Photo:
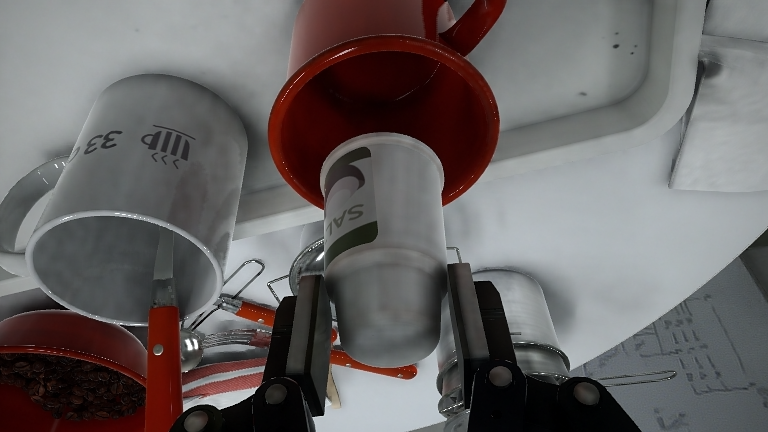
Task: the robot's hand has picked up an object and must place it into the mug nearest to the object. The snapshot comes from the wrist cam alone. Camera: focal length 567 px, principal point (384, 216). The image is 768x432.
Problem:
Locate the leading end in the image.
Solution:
(382, 178)
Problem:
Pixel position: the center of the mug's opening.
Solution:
(385, 145)
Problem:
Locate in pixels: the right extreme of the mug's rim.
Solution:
(488, 135)
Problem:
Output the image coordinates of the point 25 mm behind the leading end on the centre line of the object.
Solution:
(384, 230)
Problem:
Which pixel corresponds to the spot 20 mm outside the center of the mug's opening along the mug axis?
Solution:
(388, 179)
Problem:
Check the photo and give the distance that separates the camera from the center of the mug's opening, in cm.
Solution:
22.7 cm
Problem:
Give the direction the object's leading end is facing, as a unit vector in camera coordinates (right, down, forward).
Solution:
[-0.04, -0.74, 0.67]
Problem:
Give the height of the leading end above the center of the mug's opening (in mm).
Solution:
21.4
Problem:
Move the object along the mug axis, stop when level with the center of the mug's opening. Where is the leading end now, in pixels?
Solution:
(378, 142)
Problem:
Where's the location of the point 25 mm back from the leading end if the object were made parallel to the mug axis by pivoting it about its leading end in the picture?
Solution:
(386, 228)
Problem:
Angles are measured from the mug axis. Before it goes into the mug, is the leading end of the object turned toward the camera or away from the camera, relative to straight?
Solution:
toward
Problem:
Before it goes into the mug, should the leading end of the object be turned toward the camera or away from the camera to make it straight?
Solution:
away
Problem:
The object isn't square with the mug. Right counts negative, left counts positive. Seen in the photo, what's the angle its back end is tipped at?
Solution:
2°
